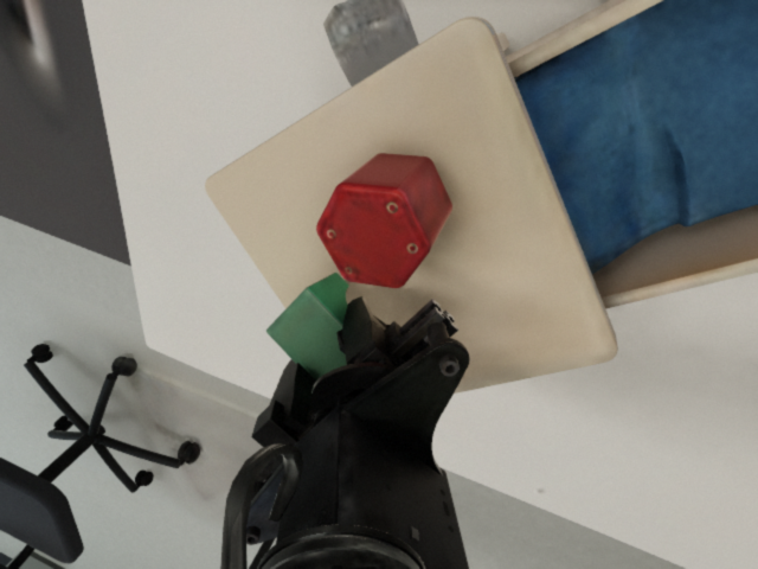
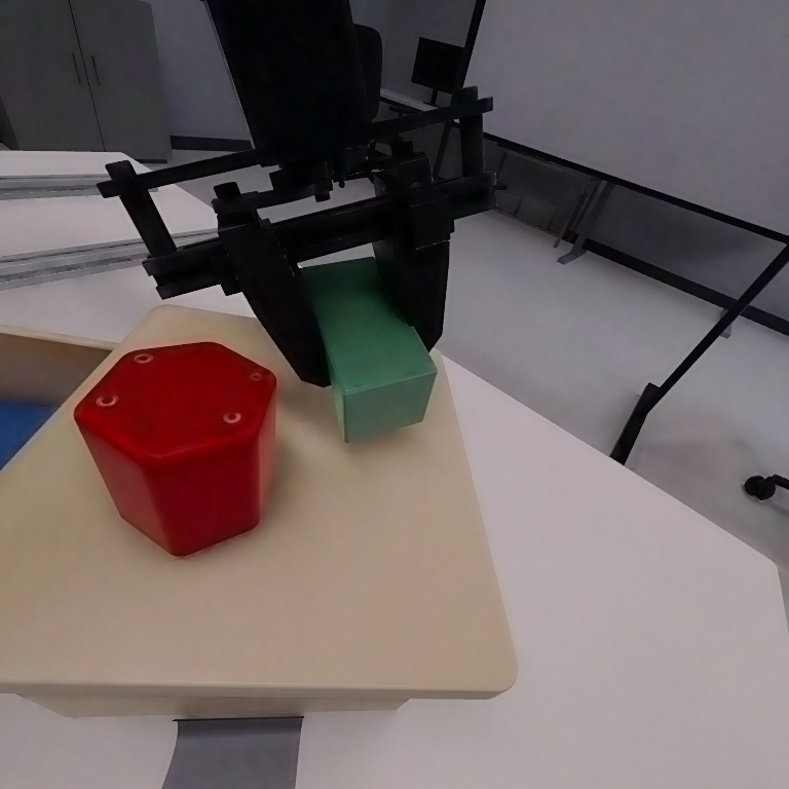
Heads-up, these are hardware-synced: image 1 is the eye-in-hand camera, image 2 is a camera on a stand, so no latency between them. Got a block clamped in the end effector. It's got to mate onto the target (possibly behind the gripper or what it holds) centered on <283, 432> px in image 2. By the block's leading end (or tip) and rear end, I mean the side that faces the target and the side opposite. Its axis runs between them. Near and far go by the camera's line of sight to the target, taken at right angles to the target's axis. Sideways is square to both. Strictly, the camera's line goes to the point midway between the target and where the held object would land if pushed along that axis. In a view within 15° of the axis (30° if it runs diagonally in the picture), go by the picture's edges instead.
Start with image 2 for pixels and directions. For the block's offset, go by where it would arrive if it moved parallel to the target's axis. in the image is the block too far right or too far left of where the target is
too far right
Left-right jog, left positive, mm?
26 mm
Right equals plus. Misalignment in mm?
26 mm
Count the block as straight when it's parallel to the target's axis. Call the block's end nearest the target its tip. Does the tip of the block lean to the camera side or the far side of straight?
It leans to the far side, by 12°.
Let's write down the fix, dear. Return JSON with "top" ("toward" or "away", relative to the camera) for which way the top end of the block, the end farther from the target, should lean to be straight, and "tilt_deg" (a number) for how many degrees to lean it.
{"top": "away", "tilt_deg": 12}
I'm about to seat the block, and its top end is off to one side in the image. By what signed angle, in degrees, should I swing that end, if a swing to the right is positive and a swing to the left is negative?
9°
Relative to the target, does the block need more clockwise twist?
Yes.
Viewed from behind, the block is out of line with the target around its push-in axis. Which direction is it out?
Counterclockwise
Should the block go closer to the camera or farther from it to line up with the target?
Closer
